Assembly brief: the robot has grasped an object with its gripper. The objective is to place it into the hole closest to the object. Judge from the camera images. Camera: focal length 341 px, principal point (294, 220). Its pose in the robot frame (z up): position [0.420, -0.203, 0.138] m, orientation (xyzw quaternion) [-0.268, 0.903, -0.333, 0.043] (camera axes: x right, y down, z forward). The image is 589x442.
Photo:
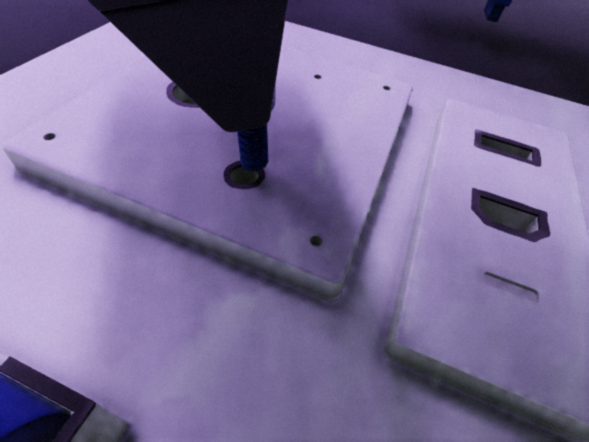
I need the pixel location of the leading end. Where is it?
(254, 162)
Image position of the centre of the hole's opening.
(244, 174)
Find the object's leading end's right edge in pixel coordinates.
(268, 161)
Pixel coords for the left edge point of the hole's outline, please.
(229, 174)
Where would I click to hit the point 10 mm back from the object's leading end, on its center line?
(252, 135)
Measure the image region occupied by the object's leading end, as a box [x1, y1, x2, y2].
[240, 152, 268, 171]
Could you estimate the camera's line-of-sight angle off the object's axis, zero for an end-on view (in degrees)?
47 degrees
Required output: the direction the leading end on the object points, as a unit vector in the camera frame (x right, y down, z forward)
[-0.04, 0.60, 0.80]
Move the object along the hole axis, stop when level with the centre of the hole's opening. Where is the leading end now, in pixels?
(254, 172)
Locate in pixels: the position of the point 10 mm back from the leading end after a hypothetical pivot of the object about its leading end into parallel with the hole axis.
(254, 135)
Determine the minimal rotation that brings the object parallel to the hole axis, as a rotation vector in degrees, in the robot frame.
[3, -2, 0]
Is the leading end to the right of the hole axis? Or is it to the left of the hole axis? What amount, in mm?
Right, 3.1 mm
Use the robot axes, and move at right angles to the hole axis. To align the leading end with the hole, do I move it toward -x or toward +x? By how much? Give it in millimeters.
+x, 2.1 mm
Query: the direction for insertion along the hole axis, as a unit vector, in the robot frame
[0.00, 0.00, -1.00]
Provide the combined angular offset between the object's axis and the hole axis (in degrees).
4 degrees
